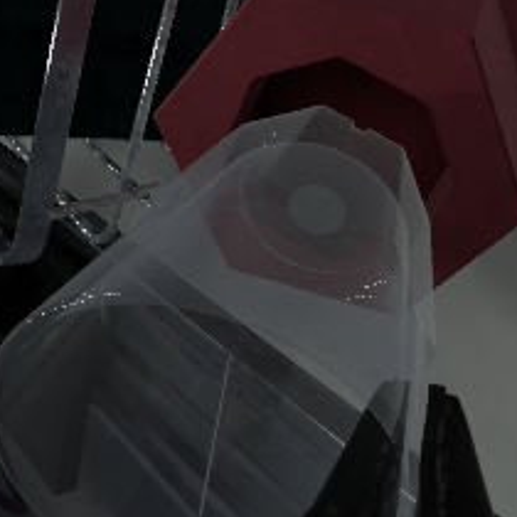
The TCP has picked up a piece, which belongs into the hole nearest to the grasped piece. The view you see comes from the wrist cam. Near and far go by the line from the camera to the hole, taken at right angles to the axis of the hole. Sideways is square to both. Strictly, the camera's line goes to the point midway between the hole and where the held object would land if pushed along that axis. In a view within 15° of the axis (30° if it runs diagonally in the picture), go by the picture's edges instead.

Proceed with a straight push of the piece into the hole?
No. Move the piece 0.5 mm left. Then push it straight in.
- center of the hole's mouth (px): (335, 167)
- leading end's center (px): (320, 203)
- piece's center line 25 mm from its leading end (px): (288, 272)
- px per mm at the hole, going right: 4.3
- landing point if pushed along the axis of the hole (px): (337, 168)
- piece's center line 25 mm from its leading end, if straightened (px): (285, 273)
